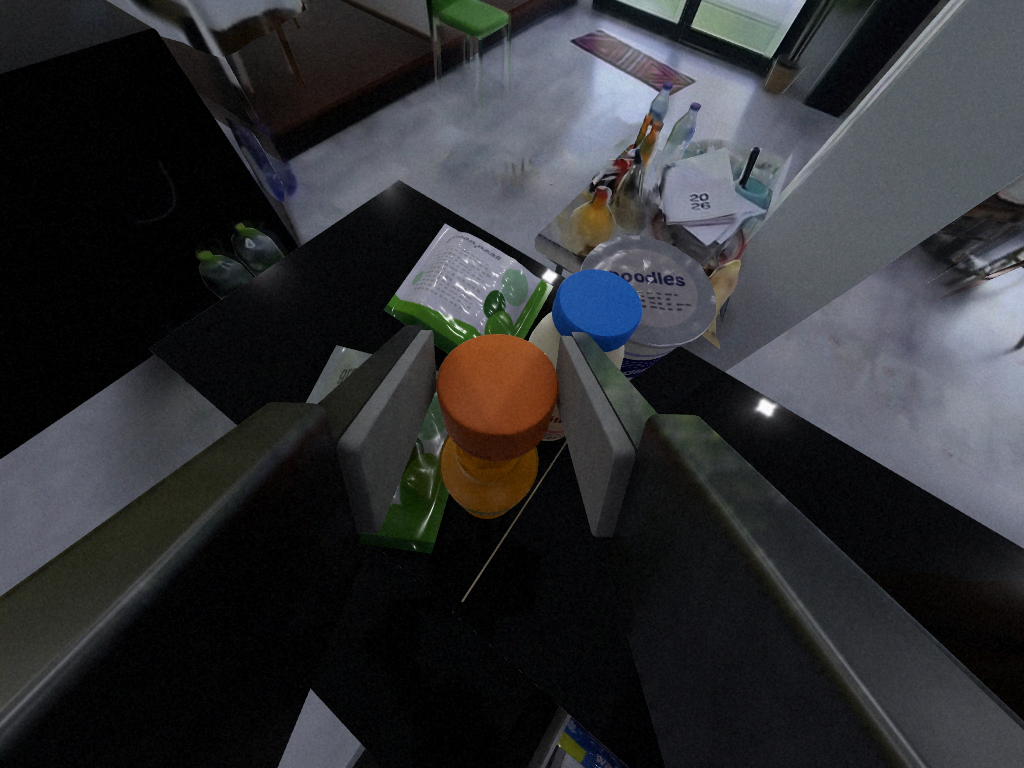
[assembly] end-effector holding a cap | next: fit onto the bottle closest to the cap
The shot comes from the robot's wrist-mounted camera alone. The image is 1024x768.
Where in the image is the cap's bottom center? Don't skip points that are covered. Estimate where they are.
(497, 410)

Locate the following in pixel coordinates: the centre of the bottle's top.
(490, 438)

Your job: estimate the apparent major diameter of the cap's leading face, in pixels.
107 px

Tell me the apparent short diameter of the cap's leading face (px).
95 px

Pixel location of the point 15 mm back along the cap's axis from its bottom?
(498, 383)

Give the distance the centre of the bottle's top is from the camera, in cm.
12.3 cm

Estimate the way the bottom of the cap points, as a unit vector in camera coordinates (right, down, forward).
[-0.06, 0.53, 0.84]

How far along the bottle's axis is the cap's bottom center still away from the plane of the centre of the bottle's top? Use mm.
Hard to tell when looking along the axis: about 23 to 36 mm. A side view would help.

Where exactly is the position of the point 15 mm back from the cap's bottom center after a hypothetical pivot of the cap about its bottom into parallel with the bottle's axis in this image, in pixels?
(498, 390)

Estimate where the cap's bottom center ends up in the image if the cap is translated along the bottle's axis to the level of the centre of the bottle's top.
(494, 433)

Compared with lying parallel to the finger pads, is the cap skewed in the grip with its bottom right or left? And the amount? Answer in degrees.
0°

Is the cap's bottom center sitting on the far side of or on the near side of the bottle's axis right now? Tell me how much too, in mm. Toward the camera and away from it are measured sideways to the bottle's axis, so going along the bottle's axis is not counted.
far side, 2.0 mm

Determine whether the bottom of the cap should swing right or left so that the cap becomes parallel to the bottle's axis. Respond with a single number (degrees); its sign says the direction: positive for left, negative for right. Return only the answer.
1

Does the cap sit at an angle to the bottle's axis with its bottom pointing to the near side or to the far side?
near side
